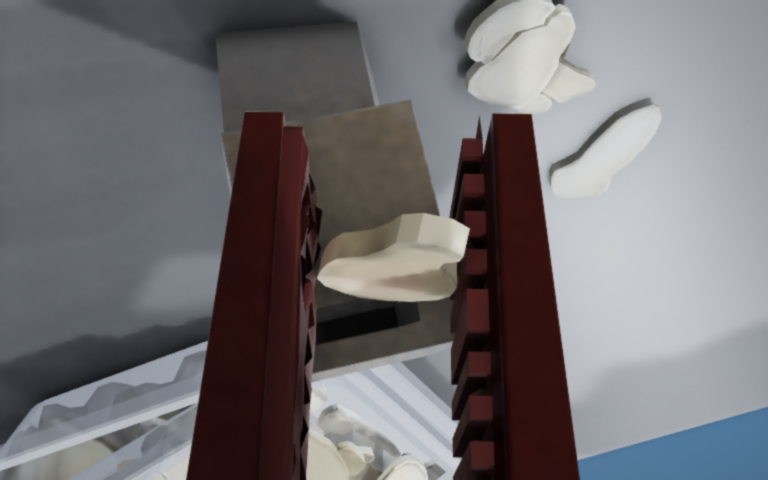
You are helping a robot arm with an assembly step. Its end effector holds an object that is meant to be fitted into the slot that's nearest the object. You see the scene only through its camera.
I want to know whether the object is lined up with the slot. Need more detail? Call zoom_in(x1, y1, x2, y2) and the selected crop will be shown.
zoom_in(210, 120, 470, 380)
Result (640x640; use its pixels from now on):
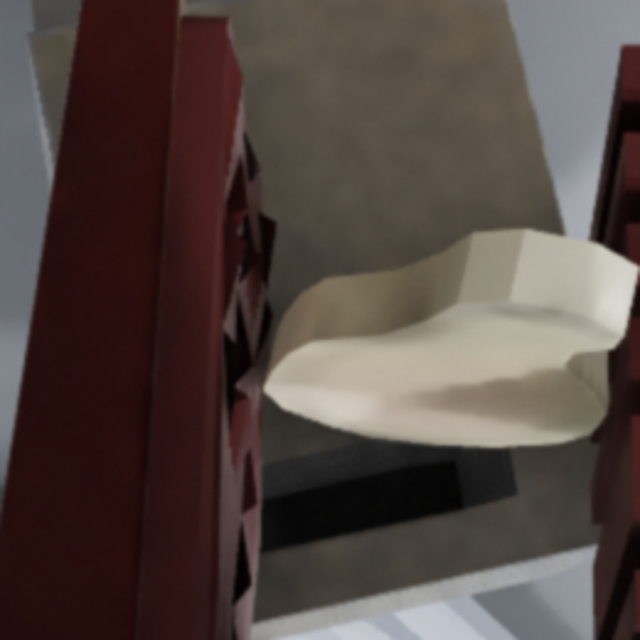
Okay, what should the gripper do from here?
Twist the object 19.4 deg anticlockwise, as seen from its rear end. Then push it straight in.
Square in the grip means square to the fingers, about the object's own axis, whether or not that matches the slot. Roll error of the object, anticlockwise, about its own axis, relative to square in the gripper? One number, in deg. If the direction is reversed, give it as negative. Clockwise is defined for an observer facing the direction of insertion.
-5.3
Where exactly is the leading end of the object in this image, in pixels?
[416, 418]
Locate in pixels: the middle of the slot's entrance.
[369, 484]
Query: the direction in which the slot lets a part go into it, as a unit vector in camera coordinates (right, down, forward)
[-0.13, 0.21, 0.97]
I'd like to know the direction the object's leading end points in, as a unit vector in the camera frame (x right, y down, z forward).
[-0.12, 0.21, 0.97]
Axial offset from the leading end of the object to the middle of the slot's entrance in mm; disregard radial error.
Can't tell exactly from nearly end-on: about 20 to 34 mm. A look from the side would settle it.
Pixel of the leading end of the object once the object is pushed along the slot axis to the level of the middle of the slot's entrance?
[364, 479]
